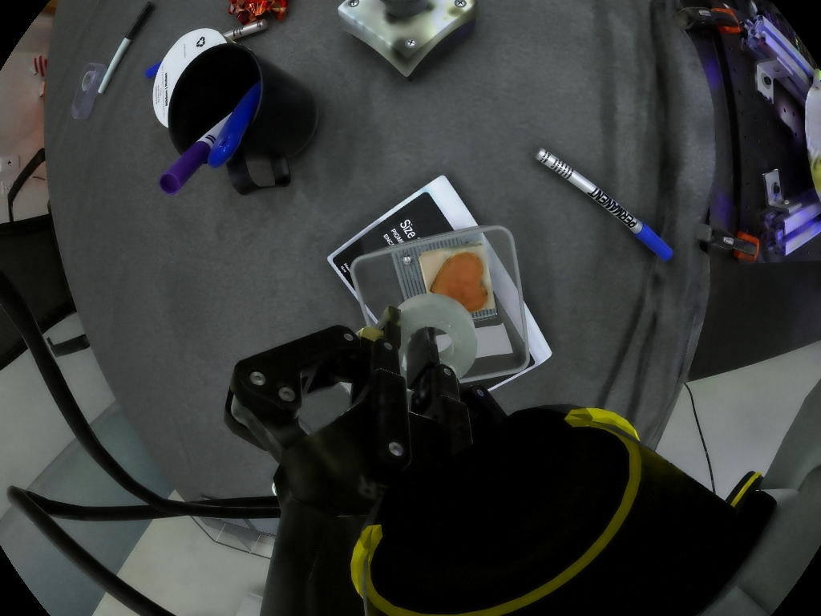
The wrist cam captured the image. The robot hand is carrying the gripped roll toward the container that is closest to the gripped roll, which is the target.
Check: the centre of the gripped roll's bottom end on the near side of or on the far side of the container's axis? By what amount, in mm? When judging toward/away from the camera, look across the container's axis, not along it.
9.7 mm to the far side
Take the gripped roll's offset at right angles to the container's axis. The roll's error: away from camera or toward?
Away from the camera.
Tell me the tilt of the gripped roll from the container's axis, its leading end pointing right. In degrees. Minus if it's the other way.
0
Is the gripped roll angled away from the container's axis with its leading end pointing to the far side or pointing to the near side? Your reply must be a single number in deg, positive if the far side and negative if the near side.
1
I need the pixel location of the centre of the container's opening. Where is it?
(444, 318)
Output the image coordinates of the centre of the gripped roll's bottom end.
(431, 334)
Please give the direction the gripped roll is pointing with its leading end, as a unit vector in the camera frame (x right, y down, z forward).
[0.10, -0.37, 0.92]
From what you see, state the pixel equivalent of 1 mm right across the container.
1.6
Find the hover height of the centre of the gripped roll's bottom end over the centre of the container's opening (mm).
2.7
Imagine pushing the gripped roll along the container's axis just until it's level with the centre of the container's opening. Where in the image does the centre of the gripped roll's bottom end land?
(431, 332)
